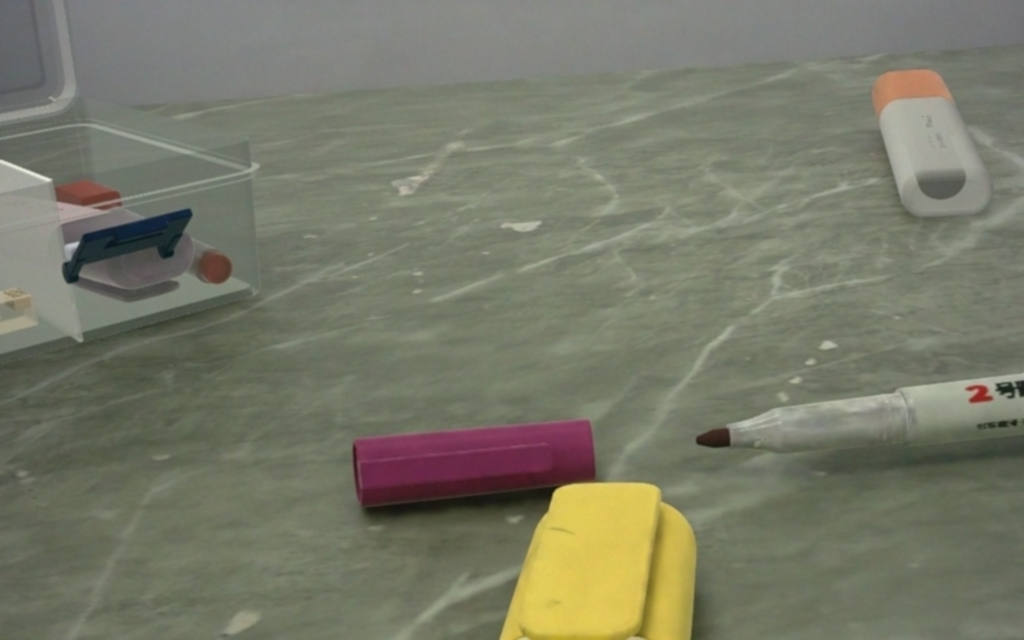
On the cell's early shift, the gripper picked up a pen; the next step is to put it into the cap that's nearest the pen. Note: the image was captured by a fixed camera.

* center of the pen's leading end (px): (695, 440)
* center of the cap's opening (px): (592, 449)
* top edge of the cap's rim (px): (589, 422)
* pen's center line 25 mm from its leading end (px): (842, 424)

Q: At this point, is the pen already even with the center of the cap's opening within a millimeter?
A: no
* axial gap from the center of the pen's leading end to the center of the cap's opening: 17.2 mm
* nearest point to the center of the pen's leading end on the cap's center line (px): (691, 440)
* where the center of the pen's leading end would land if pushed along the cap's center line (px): (594, 451)
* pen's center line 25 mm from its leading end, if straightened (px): (842, 426)

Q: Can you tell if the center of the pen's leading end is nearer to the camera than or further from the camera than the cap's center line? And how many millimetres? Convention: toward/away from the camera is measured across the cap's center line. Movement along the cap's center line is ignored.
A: Unclear from this view: somewhere between 12.0 mm nearer and 0.0 mm. I'd look again from closer, or from another side.

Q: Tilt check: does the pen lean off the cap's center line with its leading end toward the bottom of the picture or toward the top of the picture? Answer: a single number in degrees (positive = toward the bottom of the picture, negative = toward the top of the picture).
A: 1

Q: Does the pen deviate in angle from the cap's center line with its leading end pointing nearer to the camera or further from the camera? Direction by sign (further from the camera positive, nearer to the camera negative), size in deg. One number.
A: 0

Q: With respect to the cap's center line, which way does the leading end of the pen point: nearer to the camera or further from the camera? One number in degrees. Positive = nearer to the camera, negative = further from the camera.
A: 0
